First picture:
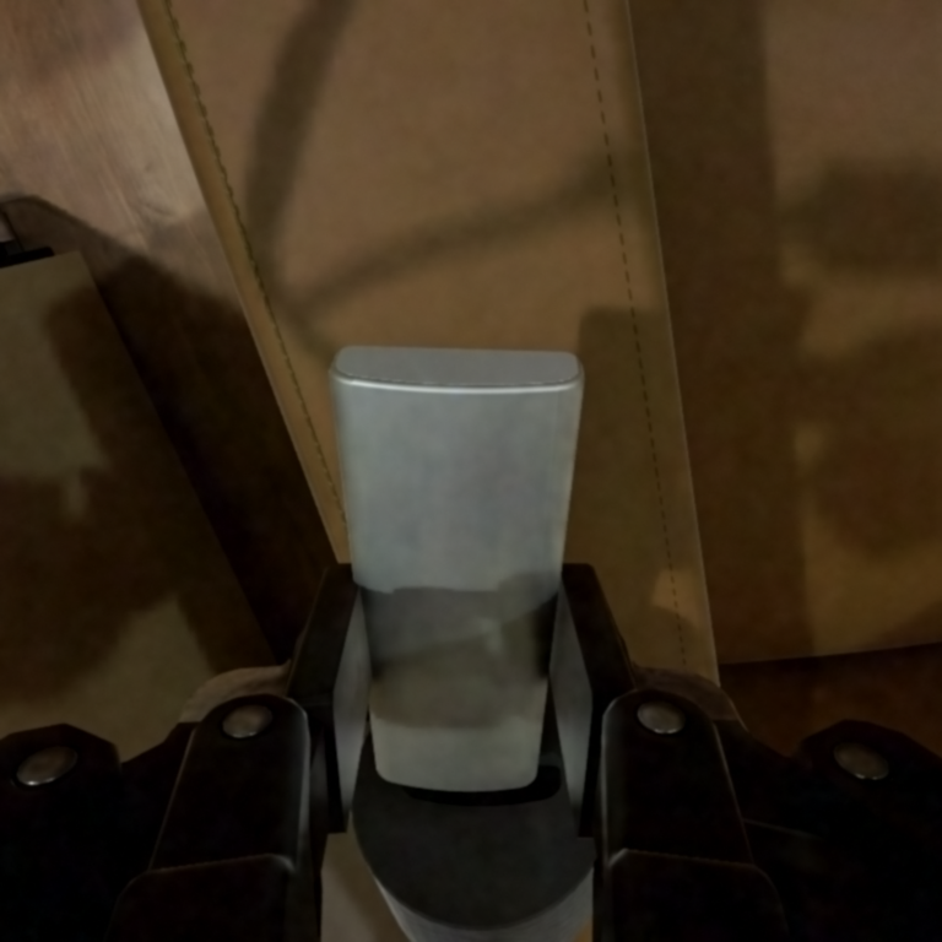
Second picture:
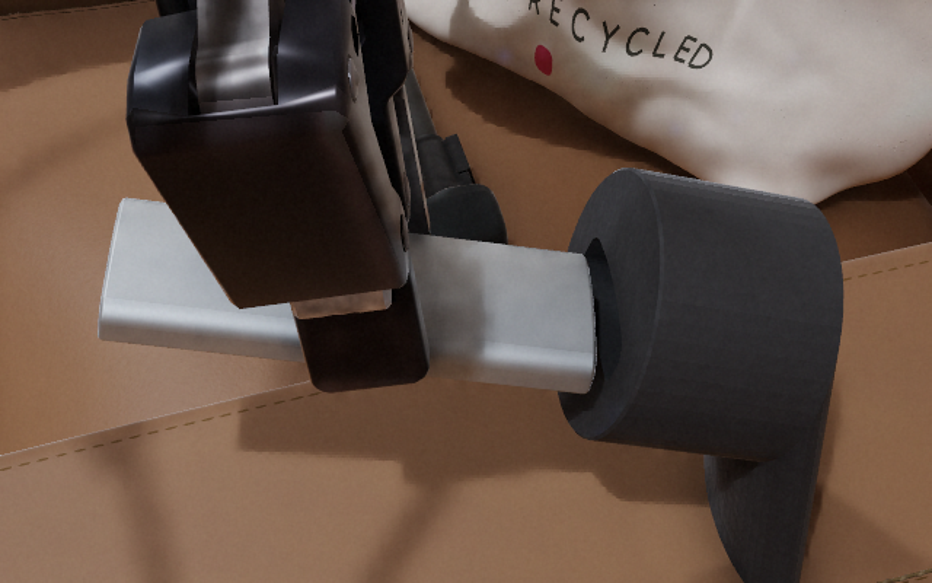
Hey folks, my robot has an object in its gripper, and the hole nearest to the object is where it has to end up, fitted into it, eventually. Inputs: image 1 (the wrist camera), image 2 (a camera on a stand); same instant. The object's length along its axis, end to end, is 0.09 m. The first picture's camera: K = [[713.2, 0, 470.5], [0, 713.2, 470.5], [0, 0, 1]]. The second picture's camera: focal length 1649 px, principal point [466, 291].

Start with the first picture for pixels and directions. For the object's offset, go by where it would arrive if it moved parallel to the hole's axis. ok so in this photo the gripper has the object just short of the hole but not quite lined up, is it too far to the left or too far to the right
too far to the left
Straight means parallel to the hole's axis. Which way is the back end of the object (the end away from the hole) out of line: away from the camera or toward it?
Away from the camera
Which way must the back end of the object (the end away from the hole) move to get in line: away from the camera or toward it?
Toward it
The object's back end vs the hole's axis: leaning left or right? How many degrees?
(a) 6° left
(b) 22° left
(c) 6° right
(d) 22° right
c
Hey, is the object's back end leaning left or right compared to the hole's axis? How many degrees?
right, 6°
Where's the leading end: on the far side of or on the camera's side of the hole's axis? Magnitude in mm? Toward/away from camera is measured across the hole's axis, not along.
far side, 1.2 mm
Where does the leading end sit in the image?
[456, 769]
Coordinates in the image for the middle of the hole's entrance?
[480, 778]
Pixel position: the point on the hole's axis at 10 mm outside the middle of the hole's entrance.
[476, 756]
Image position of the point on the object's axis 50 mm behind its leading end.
[456, 593]
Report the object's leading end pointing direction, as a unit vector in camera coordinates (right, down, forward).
[-0.01, 0.80, 0.60]
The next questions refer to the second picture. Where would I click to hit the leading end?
[588, 318]
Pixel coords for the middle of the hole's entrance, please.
[602, 302]
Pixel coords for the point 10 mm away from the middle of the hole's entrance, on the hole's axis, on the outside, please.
[554, 295]
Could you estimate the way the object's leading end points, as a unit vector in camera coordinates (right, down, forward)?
[0.98, 0.12, 0.14]
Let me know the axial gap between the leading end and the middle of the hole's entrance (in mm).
3.7 mm
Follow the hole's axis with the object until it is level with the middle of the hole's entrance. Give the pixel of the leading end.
[606, 320]
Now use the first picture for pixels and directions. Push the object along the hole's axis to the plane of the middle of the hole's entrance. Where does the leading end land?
[458, 777]
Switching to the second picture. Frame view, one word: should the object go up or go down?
up
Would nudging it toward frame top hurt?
No
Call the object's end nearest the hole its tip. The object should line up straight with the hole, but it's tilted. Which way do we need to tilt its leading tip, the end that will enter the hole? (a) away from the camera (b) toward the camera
a
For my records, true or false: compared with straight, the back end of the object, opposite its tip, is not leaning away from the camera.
False
